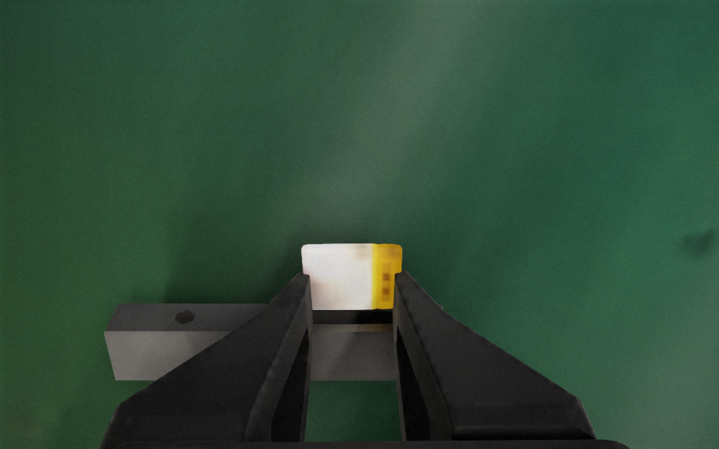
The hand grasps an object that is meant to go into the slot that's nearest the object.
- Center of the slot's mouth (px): (351, 317)
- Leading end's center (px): (352, 307)
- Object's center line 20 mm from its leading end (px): (351, 251)
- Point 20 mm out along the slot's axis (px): (351, 253)
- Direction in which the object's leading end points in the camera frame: [0.01, 0.75, 0.67]
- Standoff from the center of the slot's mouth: 3 mm
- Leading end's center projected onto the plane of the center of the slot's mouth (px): (352, 316)
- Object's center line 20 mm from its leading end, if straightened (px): (353, 242)

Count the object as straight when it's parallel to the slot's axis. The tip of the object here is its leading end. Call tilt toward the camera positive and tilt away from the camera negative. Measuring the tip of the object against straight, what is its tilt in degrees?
-10°

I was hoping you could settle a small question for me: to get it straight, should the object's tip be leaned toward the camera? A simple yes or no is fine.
Yes

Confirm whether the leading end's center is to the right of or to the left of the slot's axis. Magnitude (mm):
0 mm
